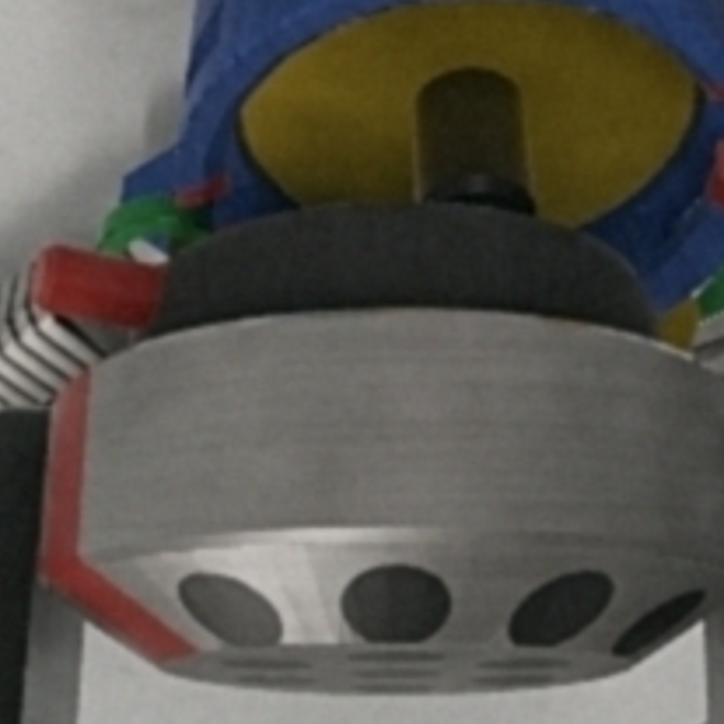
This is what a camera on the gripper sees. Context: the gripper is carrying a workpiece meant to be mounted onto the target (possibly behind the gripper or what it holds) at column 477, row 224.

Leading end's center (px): x=395, y=305
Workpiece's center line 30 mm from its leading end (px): x=395, y=617
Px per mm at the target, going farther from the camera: 6.5
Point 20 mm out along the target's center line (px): x=488, y=396
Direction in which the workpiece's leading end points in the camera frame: [0.02, -0.90, 0.44]
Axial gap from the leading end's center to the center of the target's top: 8.4 mm
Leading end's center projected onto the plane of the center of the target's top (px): x=393, y=237
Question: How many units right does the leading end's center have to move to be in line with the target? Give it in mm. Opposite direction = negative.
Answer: 8.3
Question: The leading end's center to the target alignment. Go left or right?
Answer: Right
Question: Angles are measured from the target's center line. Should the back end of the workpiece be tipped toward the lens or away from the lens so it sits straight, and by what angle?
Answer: Toward the lens, 15°
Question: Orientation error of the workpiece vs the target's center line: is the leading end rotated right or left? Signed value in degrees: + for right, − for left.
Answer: 1
